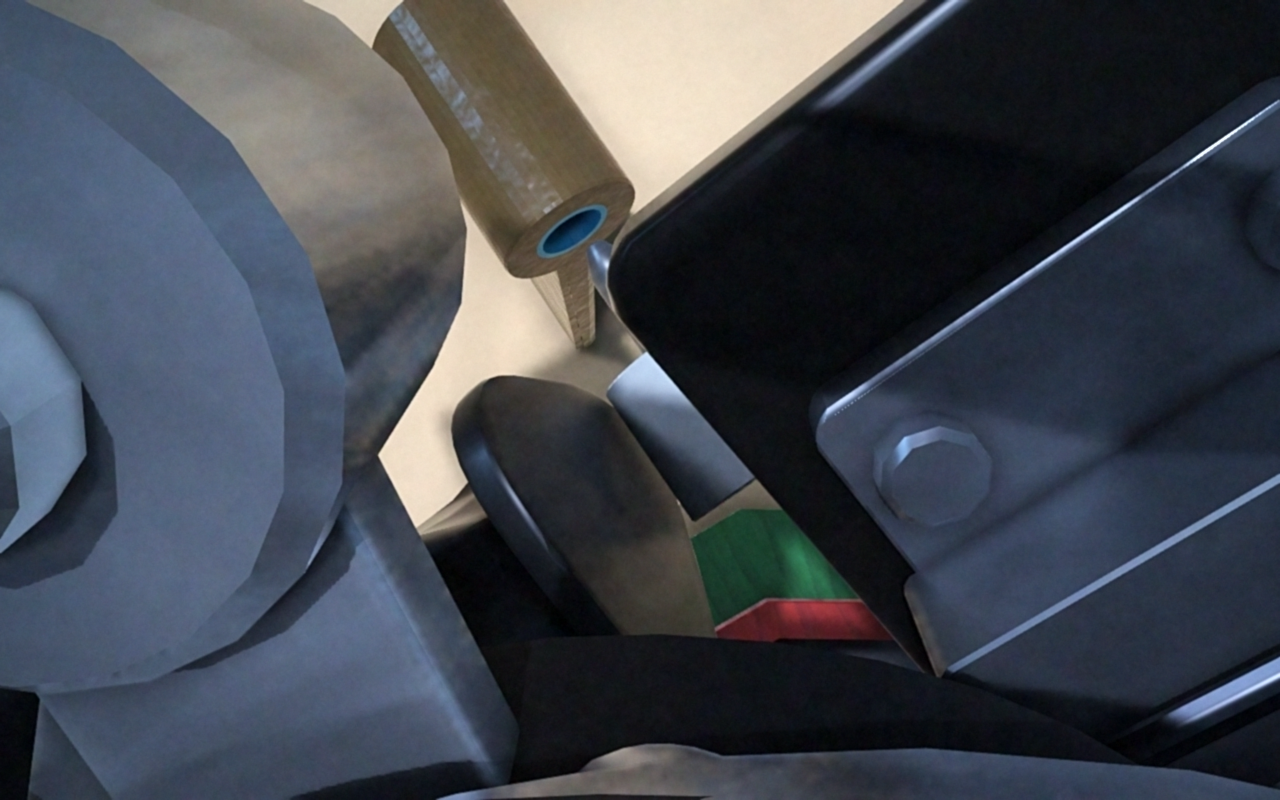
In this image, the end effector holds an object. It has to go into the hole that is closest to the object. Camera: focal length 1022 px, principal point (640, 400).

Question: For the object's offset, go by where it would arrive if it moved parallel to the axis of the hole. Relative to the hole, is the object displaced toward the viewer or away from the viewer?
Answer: Toward the viewer
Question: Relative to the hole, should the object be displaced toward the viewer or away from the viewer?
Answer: Away from the viewer
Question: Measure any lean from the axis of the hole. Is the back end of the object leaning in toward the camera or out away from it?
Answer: away
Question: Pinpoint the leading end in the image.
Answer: (593, 244)
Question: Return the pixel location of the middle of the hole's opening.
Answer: (572, 231)
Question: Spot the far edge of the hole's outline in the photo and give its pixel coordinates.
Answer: (579, 241)
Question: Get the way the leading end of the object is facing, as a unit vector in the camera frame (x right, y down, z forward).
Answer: [-0.56, -0.81, 0.14]
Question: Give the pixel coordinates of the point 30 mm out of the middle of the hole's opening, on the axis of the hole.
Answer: (690, 406)
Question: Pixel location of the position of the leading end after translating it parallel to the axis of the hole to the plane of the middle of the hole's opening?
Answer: (569, 208)
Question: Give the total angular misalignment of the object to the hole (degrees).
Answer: 4 degrees
